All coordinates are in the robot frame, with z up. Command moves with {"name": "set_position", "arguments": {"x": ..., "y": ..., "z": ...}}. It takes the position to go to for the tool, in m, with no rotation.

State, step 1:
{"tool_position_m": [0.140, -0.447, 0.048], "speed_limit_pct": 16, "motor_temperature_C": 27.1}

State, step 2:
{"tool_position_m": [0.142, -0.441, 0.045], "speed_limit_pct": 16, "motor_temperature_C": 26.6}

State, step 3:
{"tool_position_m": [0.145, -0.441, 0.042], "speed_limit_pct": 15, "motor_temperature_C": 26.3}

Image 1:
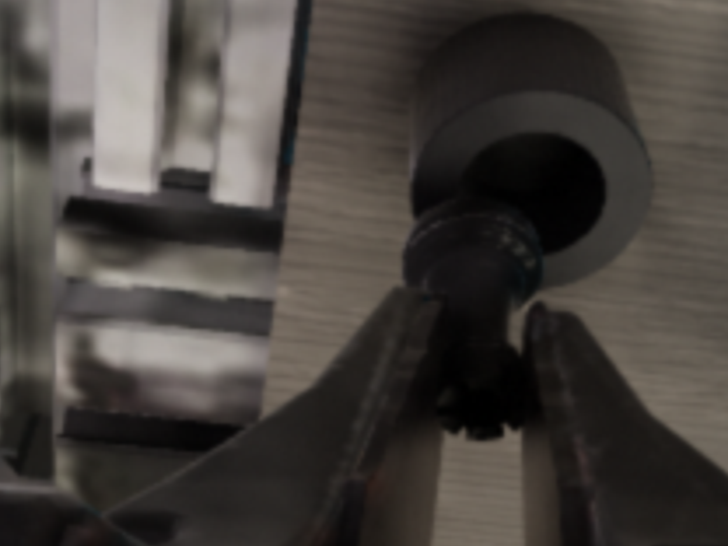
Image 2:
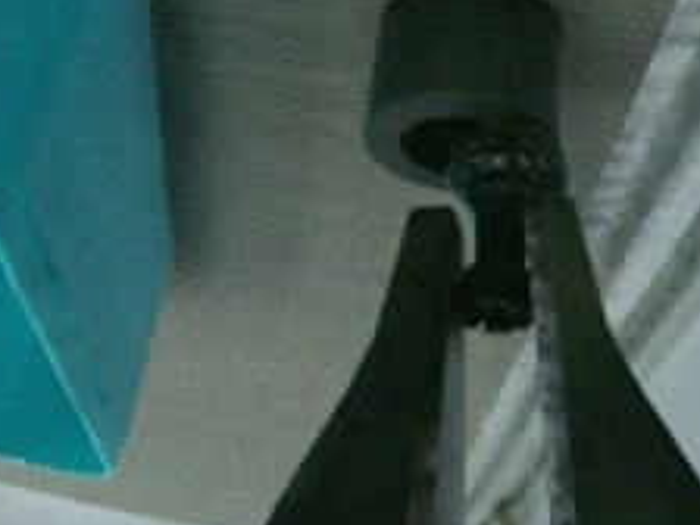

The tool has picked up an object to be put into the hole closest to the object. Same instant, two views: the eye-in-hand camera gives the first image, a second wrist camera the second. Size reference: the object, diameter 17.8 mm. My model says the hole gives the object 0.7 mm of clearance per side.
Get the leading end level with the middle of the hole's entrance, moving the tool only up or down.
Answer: {"name": "set_position", "arguments": {"x": 0.145, "y": -0.441, "z": 0.038}}

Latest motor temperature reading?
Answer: 26.3 C

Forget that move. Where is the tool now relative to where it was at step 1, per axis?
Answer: [0.005, 0.006, -0.006]

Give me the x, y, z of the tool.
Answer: [0.145, -0.441, 0.042]

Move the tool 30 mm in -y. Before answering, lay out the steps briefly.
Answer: Now at [0.145, -0.441, 0.042]
Move by [0.000, -0.030, 0.000]
x: 0.145 + 0.000 = 0.145
y: -0.441 - 0.030 = -0.471
z: 0.042 + 0.000 = 0.042
Answer: {"name": "set_position", "arguments": {"x": 0.145, "y": -0.471, "z": 0.042}}
